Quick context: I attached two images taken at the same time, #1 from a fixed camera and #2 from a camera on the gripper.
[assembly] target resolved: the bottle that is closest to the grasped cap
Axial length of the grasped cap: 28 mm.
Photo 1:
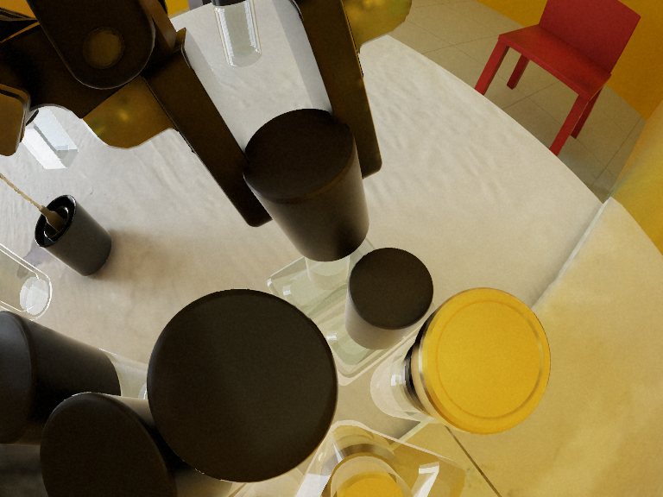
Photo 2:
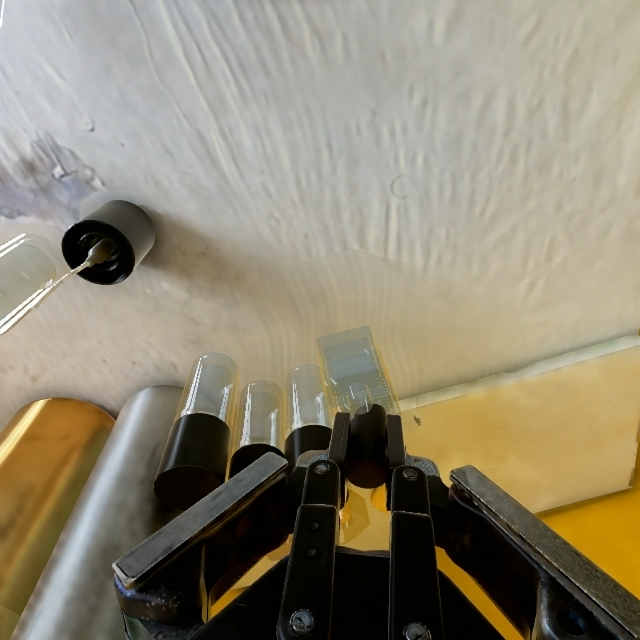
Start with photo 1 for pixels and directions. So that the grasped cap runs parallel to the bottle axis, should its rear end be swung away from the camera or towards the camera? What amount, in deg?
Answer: Away, 5 degrees

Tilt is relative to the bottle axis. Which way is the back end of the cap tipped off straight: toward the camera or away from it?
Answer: The back end is tipped toward the camera.

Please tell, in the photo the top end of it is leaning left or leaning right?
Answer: left

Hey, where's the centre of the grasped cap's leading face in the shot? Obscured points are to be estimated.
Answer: (327, 222)

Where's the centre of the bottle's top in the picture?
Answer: (327, 255)

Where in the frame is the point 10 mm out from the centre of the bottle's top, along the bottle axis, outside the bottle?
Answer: (326, 237)

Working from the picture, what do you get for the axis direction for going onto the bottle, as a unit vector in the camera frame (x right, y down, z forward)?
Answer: [0.00, 0.45, 0.89]

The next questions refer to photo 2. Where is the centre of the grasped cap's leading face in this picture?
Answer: (367, 428)

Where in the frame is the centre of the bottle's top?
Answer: (361, 405)

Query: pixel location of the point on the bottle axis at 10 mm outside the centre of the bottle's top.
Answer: (364, 418)

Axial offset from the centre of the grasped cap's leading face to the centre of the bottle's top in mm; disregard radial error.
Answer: 17 mm

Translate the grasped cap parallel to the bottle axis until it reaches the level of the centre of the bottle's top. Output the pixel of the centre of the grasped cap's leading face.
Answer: (361, 405)

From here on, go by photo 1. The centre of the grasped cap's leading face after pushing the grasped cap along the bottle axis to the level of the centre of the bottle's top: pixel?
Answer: (328, 254)
